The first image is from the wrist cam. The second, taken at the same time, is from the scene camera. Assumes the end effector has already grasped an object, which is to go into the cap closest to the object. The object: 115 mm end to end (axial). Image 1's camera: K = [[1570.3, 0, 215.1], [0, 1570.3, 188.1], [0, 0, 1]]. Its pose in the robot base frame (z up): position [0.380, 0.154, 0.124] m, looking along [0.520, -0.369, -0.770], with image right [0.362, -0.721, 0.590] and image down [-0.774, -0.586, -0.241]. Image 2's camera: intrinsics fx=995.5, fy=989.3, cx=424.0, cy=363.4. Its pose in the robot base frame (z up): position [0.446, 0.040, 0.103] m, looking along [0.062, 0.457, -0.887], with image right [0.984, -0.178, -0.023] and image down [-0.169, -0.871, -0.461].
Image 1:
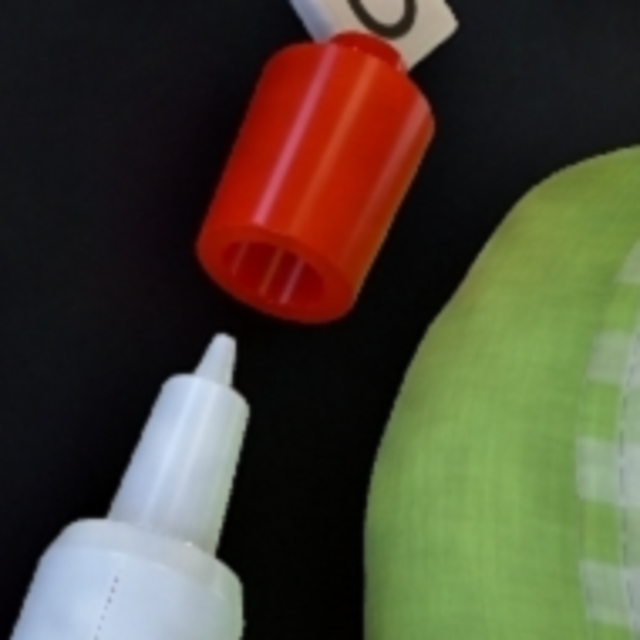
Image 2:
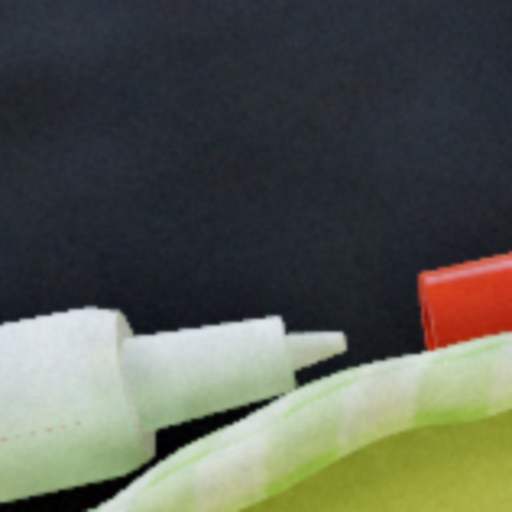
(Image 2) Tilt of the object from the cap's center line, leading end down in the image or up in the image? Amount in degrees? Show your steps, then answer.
Leading end at [345, 341]
30 mm back along its center line: [60, 401]
If it were straight, that would be at [63, 388]
The difference has a component of 12.1 px down in the image
At about 9.54 px/mm, that's 12.1 / 9.54 = 1.3 mm
Its tail end leans asin(1.3 / 30) = 2° that way, so its leading end points up in the image
Answer: 2° up
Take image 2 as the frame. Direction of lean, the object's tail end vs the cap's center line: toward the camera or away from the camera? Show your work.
If it were straight, the object would be seen about 91° from end-on
It's seen about 87° from end-on
Its tail end leans 91 - 87 = 4° toward the camera, so its leading end points away from the camera
Answer: Toward
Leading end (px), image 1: [226, 338]
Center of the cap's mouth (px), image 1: [273, 275]
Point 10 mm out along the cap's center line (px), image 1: [236, 361]
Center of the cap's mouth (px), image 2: [431, 347]
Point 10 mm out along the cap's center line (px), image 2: [339, 363]
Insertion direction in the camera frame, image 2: [0.98, -0.17, 0.06]
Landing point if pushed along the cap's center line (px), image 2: [428, 327]
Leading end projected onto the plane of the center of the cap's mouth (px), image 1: [260, 260]
